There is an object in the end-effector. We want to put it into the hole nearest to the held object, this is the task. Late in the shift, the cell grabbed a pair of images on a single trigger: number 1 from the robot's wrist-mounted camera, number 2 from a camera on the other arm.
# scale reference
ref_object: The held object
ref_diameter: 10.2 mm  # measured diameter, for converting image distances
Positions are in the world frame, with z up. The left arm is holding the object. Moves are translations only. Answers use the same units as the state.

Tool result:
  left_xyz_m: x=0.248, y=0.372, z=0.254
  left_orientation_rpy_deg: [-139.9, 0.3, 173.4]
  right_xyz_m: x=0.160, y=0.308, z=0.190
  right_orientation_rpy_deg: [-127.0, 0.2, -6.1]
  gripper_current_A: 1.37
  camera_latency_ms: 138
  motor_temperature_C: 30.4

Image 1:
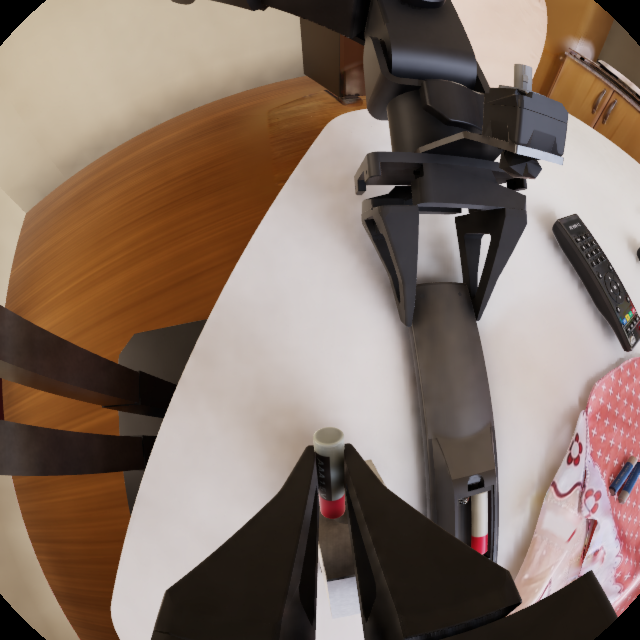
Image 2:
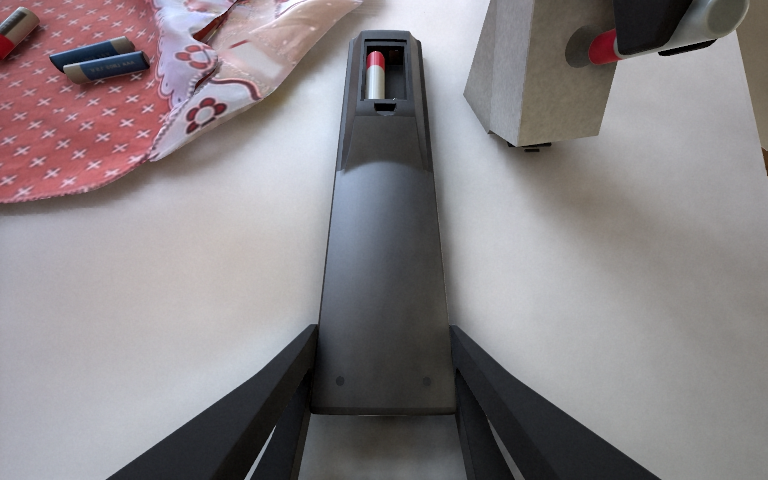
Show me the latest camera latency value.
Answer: 138 ms
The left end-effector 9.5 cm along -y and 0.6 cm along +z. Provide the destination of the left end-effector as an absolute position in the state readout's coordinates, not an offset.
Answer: x=0.248, y=0.277, z=0.260
